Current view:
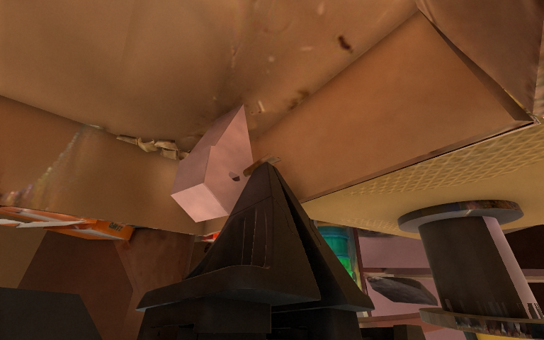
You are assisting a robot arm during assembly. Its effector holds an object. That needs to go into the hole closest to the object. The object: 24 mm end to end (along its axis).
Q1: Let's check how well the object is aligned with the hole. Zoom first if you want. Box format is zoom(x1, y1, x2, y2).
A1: zoom(200, 110, 300, 210)
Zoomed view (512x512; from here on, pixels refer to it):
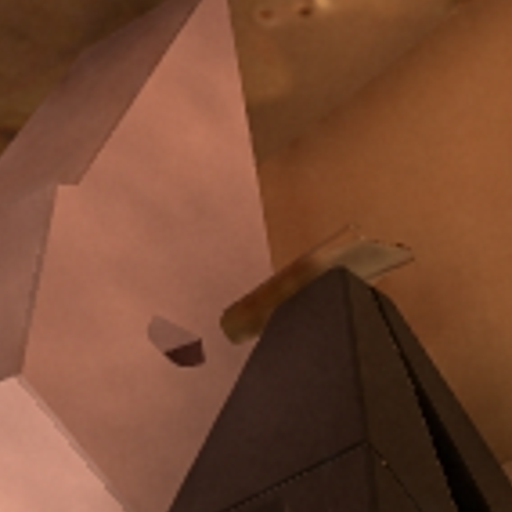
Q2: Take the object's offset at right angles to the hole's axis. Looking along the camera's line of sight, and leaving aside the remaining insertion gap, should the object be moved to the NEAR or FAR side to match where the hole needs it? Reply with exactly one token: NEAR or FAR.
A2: NEAR
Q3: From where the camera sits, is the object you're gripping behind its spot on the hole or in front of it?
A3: Behind
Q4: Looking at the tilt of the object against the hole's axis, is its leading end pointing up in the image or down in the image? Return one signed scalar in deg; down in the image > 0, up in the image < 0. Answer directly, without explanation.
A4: 7
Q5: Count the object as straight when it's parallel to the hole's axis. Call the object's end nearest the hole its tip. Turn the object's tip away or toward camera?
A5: away
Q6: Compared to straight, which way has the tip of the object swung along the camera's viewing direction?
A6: Toward the camera
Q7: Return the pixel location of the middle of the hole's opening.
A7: [176, 344]
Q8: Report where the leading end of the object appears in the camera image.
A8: [225, 330]
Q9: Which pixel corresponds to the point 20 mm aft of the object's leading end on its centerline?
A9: [375, 254]
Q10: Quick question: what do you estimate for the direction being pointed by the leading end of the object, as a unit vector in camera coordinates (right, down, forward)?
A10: [-0.87, 0.43, 0.23]
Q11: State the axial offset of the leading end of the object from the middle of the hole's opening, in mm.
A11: 1.5 mm
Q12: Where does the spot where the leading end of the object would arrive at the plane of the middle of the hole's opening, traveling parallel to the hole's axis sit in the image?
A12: [216, 333]
